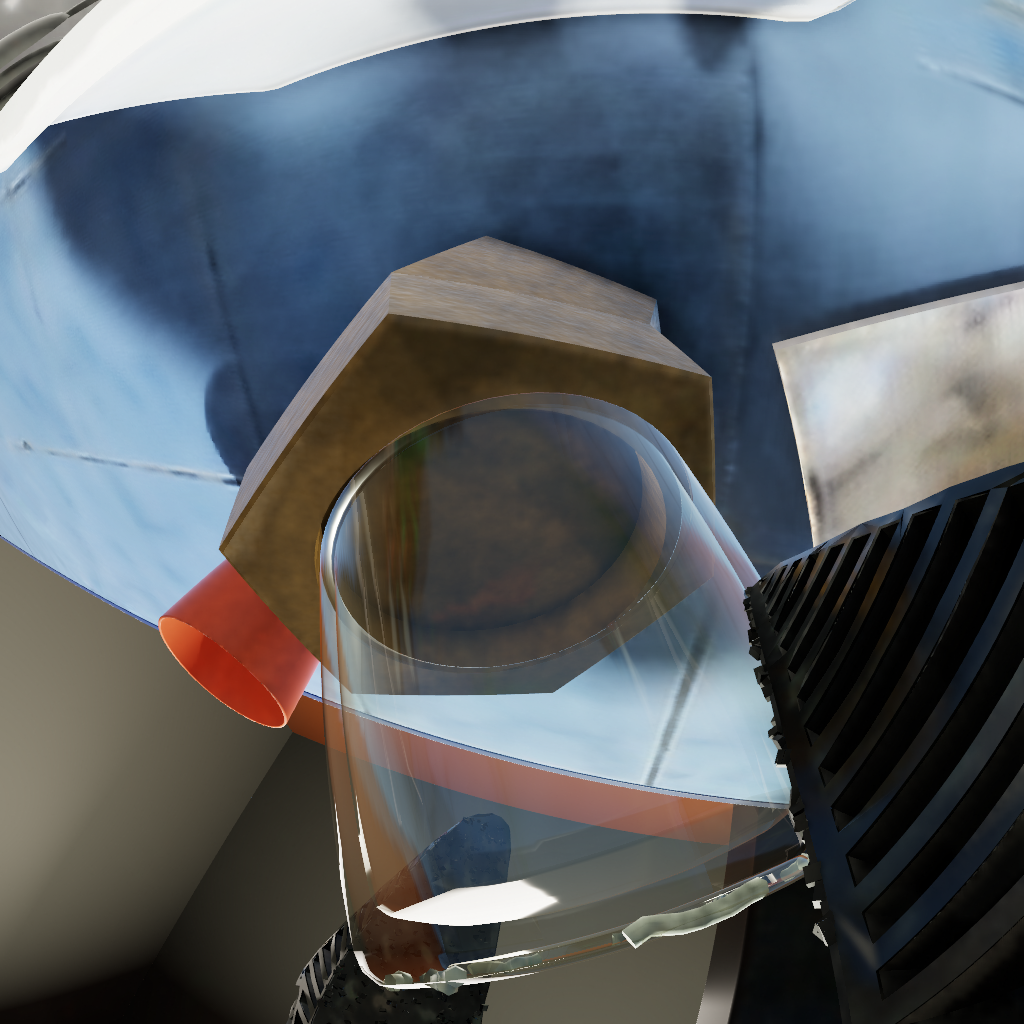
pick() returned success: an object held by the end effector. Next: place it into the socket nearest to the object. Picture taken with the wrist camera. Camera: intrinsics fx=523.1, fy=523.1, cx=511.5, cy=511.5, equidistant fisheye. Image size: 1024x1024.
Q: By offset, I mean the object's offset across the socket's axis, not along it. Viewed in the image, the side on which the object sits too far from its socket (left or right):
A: Right
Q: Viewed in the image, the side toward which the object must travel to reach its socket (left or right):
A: Left
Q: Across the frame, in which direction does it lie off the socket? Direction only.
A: right
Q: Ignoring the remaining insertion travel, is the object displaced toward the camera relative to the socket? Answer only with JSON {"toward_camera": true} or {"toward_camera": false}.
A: {"toward_camera": true}
